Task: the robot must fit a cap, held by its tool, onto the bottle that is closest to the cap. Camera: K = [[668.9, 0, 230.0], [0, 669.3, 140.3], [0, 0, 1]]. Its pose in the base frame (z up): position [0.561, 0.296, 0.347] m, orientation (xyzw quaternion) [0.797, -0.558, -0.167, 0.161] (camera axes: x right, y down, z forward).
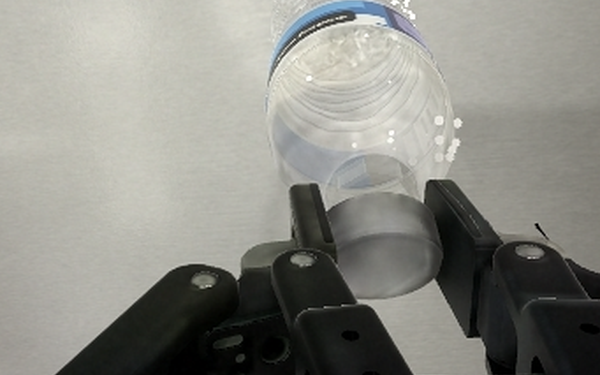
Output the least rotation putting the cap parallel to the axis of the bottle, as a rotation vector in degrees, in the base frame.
[-12, 17, 0]

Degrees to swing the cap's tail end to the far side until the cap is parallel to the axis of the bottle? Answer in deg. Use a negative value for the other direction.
-21

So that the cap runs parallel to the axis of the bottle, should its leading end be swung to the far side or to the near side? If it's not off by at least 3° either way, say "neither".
far side

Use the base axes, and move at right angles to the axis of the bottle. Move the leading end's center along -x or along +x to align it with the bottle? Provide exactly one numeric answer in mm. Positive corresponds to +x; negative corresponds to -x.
-1.2

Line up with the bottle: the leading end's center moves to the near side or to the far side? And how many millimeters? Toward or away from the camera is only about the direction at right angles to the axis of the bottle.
far side, 2.2 mm

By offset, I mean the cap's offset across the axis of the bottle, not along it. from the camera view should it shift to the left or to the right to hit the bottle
to the right

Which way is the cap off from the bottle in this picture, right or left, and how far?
Left, 1.2 mm

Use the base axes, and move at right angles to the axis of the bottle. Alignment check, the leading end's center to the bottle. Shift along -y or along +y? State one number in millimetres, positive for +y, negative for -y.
-2.1
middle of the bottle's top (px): (374, 211)
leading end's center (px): (373, 228)
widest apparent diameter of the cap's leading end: 122 px
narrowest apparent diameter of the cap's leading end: 70 px
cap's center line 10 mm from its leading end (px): (379, 262)
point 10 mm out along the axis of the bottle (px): (379, 233)
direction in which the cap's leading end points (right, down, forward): [-0.01, -0.73, 0.69]
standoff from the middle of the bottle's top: 10.5 mm
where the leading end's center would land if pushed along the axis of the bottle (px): (369, 205)
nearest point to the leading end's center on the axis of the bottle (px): (379, 234)
